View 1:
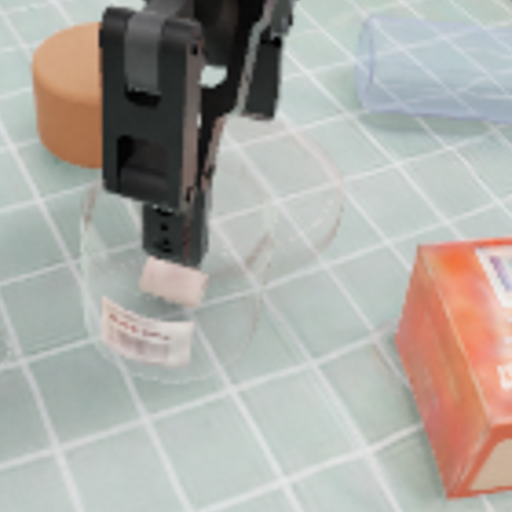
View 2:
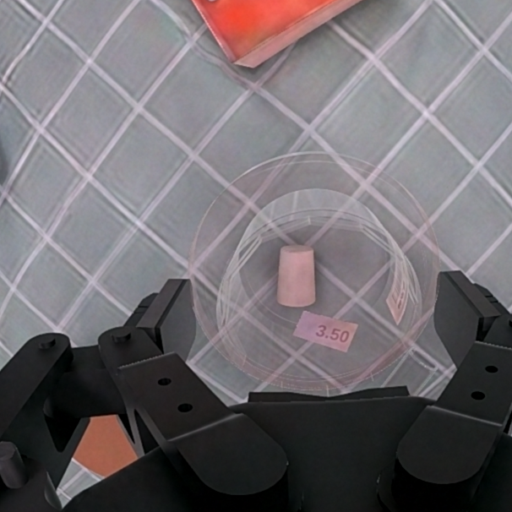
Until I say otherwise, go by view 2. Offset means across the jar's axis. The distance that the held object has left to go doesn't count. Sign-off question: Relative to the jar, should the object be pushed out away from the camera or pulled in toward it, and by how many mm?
Out away from the camera, 22 mm
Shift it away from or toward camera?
Away
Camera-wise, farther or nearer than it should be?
Nearer
